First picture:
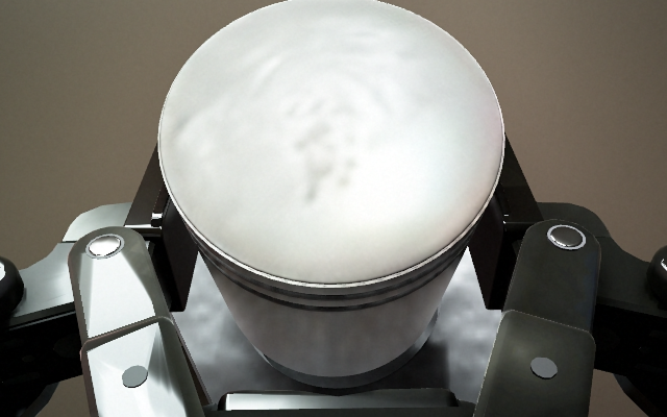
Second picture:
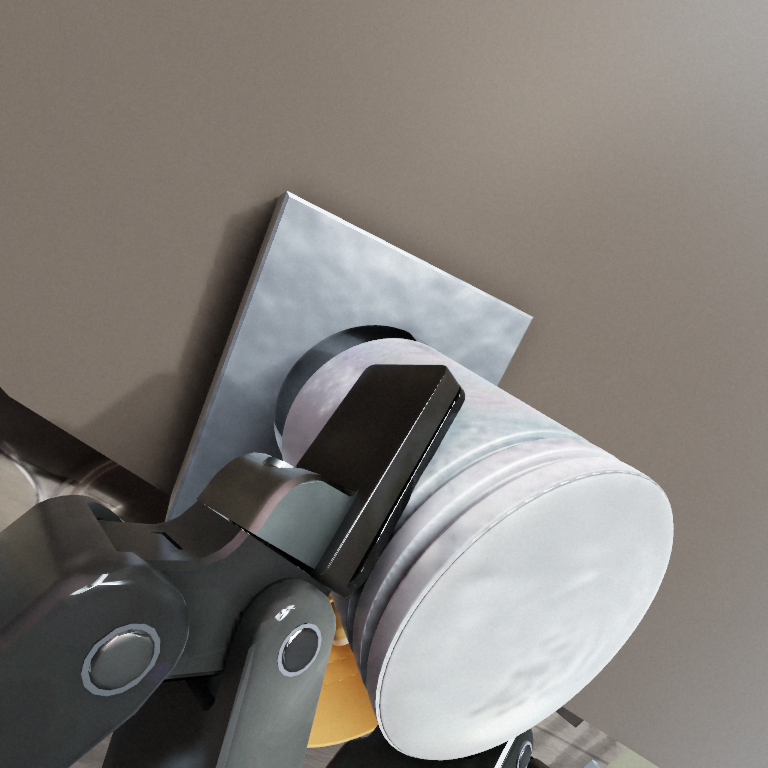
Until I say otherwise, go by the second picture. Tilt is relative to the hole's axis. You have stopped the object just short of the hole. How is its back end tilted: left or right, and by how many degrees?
Right, 5°
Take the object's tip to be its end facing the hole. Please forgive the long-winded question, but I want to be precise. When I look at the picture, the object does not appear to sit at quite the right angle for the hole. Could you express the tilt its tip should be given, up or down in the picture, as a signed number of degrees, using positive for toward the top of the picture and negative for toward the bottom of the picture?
-2°
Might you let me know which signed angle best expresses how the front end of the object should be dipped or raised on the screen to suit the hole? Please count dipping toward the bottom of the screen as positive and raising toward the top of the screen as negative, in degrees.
+2°
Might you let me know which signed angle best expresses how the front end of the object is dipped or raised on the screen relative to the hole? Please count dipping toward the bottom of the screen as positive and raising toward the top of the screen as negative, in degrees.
-2°
